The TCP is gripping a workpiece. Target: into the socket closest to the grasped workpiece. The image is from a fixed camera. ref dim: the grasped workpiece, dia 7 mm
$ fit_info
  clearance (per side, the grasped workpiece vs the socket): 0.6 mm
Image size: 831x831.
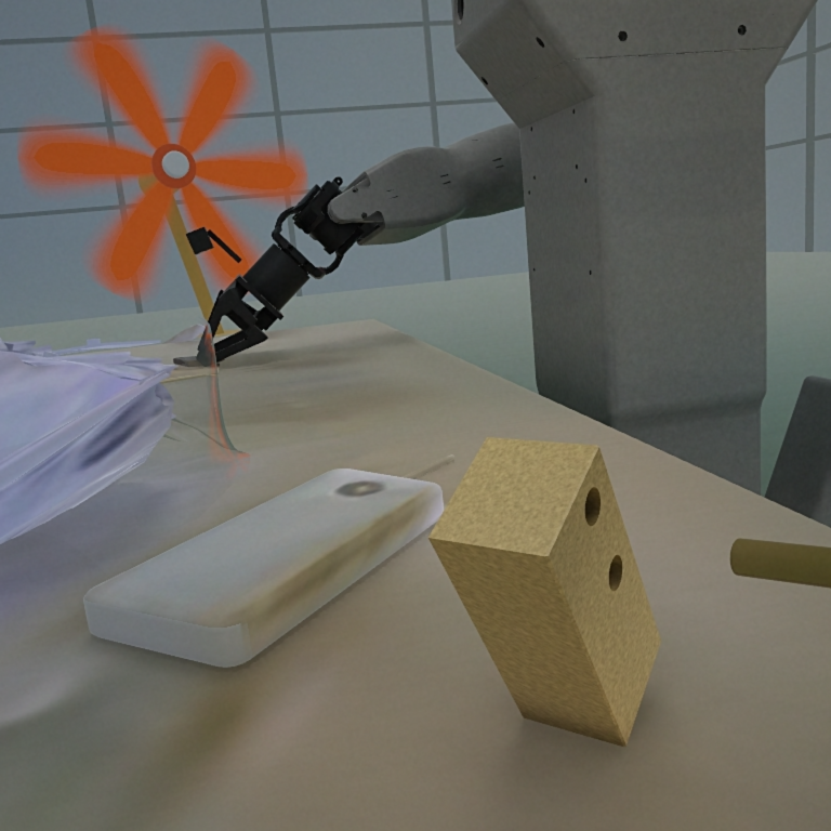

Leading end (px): (737, 556)
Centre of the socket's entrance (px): (592, 506)
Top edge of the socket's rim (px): (594, 487)
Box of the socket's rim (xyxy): [584, 487, 600, 526]
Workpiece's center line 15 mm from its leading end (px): (821, 566)
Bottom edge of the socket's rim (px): (590, 526)
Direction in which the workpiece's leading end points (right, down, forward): [-0.70, 0.01, 0.71]
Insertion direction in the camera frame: [-0.82, -0.05, 0.57]
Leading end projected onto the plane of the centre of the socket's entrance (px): (588, 535)
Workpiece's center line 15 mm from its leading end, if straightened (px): (825, 569)
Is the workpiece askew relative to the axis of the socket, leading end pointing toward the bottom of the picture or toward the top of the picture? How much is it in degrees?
Down, 1°
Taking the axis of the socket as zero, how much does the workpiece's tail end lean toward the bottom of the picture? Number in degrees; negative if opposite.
-1
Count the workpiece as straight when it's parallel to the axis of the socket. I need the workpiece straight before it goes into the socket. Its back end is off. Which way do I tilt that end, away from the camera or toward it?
Away from the camera.
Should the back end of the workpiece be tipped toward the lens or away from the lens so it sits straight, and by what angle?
Away from the lens, 11°
